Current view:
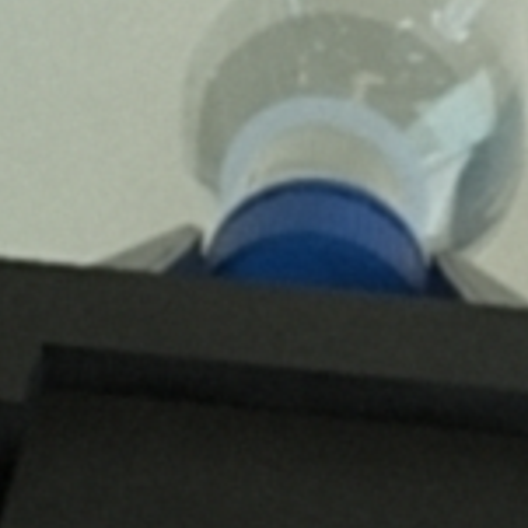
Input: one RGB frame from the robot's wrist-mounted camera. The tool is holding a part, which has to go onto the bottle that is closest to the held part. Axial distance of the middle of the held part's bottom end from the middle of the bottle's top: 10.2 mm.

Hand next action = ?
Tilt the part's rear end 5° left and 2° farther from the camera, pivoting on its leading end. Shift the part 2.9 mm left. Then guide it straight on.
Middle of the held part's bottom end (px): [316, 284]
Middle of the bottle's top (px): [308, 239]
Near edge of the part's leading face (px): [350, 182]
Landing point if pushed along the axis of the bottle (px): [328, 245]
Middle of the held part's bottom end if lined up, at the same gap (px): [294, 277]
